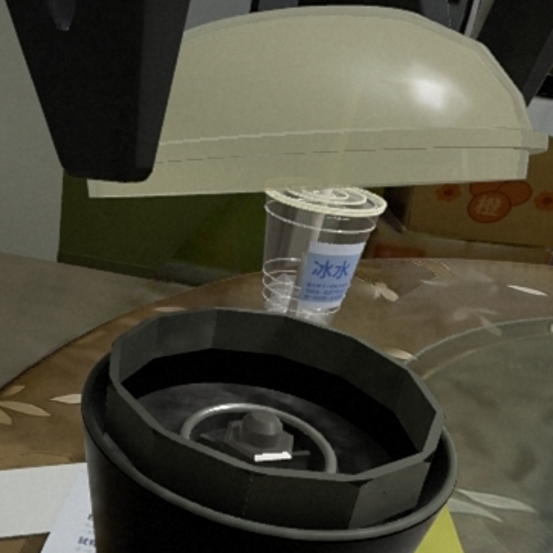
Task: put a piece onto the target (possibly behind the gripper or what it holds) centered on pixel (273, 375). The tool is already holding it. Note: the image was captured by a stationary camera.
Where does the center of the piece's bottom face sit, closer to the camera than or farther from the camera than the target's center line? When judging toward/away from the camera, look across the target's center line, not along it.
Closer

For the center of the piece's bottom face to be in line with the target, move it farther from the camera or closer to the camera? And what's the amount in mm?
Farther, 3.5 mm

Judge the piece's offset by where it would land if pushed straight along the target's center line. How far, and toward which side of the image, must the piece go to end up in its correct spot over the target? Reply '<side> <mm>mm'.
right 2.6mm

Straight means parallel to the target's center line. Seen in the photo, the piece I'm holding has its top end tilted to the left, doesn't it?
Yes

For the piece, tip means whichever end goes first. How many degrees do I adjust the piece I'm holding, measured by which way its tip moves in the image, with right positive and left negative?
-12.2°

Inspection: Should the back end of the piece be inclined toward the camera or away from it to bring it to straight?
The back end should be inclined 12.6° toward the camera.

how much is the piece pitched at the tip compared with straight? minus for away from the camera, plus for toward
+12.6°
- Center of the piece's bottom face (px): (294, 189)
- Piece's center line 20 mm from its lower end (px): (293, 28)
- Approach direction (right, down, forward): [-0.12, 0.90, 0.42]
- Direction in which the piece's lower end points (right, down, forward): [0.04, 0.98, 0.18]
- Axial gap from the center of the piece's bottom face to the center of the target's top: 29.6 mm
